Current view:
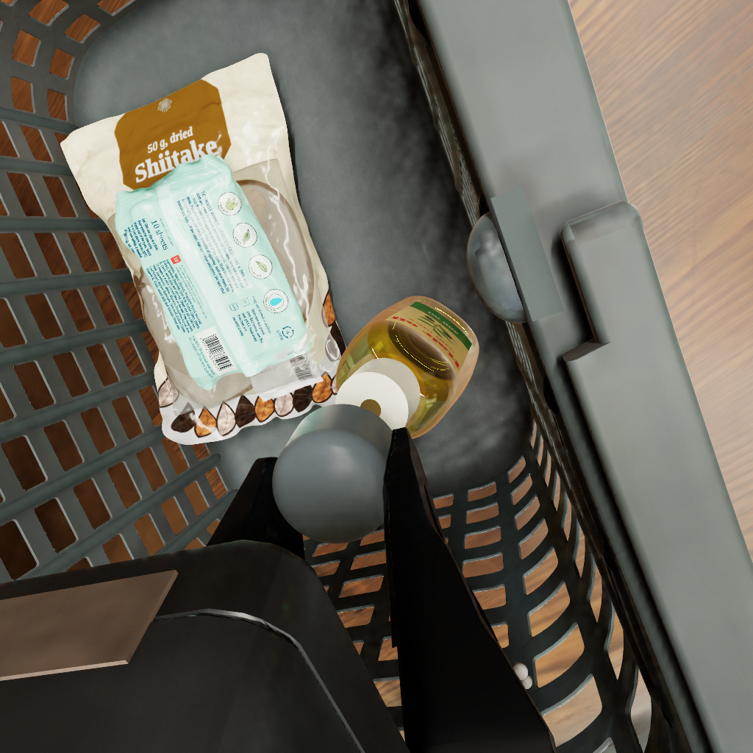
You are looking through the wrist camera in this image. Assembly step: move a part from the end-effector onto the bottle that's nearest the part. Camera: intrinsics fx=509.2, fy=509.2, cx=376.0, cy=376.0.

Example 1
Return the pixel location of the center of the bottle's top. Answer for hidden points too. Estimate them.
(370, 409)
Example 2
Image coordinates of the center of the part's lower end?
(344, 456)
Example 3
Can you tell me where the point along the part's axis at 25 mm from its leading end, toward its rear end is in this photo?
(328, 497)
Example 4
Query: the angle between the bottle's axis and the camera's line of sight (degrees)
24 deg
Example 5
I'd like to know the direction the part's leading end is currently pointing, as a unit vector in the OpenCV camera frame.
[0.11, -0.27, 0.96]
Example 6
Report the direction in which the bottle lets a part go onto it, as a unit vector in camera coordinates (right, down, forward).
[0.26, -0.24, 0.94]
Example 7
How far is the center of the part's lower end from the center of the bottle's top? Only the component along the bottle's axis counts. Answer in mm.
33.3 mm
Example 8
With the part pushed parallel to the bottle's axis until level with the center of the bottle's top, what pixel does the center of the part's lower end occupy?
(373, 421)
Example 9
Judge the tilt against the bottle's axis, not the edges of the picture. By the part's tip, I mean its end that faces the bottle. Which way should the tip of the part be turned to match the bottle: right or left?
Right
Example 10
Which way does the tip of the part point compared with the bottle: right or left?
Left
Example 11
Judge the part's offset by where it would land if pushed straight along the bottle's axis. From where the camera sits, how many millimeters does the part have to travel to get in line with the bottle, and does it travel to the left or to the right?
1.2 mm, to the left
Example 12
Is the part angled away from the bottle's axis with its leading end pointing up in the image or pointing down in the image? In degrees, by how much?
up, 1 deg
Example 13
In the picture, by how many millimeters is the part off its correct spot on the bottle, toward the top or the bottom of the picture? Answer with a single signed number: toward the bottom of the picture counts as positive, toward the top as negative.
+4.3 mm
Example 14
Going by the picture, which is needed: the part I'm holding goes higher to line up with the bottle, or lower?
higher
